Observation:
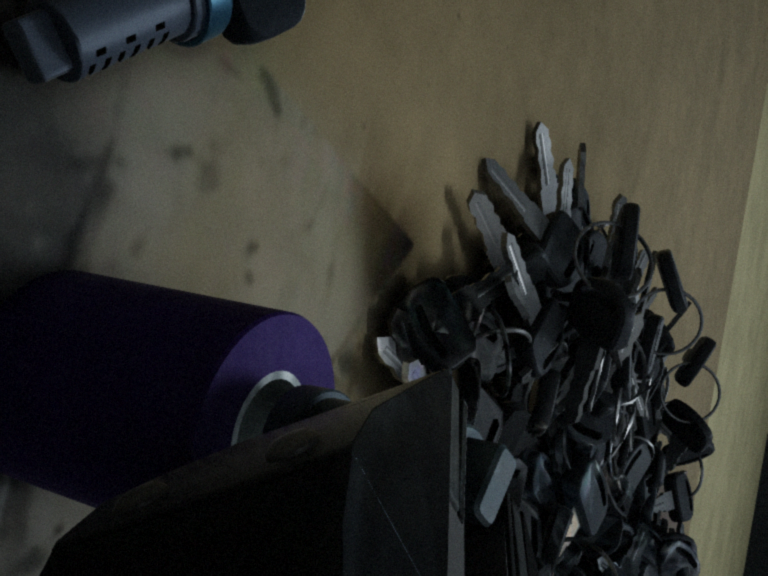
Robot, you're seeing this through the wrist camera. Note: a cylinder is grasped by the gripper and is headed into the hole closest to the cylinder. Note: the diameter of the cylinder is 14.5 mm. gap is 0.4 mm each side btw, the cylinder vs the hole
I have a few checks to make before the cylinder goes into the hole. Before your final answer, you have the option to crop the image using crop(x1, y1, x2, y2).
crop(80, 116, 540, 576)
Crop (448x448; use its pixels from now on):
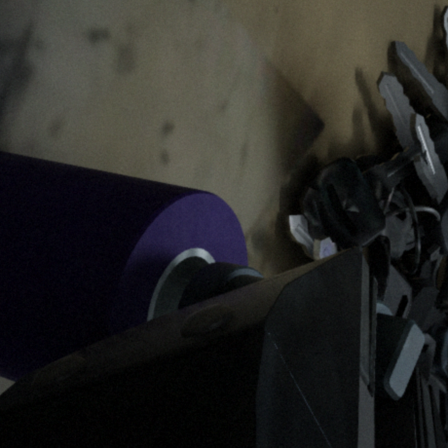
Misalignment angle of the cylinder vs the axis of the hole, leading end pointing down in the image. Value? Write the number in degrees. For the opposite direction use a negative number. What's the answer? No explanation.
1
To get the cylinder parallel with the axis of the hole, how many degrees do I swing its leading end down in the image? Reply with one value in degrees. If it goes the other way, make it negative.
-1
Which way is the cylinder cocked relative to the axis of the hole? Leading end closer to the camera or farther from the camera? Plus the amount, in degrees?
11 degrees farther
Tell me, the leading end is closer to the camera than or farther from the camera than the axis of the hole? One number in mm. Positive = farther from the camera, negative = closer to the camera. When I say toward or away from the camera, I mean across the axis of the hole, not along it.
-3.3
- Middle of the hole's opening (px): (185, 309)
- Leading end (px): (212, 314)
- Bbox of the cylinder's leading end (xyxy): [173, 261, 247, 367]
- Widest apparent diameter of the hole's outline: 109 px
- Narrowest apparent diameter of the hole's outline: 58 px
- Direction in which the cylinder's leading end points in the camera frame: [-0.79, -0.07, 0.61]
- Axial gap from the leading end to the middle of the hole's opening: 6.5 mm
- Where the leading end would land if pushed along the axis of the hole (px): (174, 303)
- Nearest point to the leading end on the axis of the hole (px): (223, 319)
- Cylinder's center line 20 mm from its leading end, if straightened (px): (343, 349)
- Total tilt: 11 degrees
